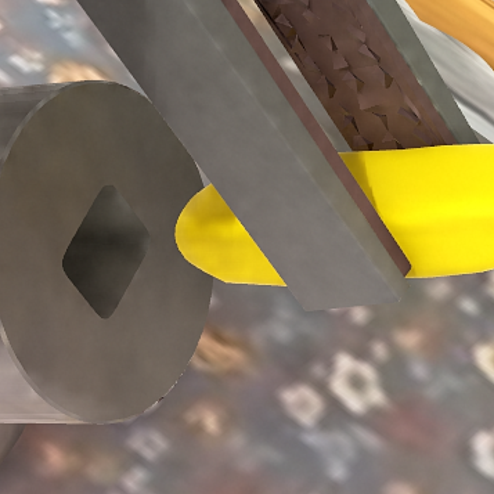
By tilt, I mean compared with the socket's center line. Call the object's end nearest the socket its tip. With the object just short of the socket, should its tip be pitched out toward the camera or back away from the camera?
Out toward the camera
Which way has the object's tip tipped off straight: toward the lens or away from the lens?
Away from the lens, by 5°.
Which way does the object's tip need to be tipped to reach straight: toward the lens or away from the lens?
Toward the lens, by 5°.
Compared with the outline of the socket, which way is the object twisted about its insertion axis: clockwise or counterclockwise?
It's twisted clockwise.
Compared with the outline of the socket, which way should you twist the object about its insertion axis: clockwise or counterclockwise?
Twist it counterclockwise.
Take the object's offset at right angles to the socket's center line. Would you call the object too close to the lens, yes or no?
Yes
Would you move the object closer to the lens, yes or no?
No
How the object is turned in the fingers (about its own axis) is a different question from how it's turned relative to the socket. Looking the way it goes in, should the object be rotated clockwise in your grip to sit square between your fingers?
Yes
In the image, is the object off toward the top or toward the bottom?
Top
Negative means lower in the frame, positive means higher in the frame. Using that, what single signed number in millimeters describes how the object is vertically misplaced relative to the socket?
+3 mm
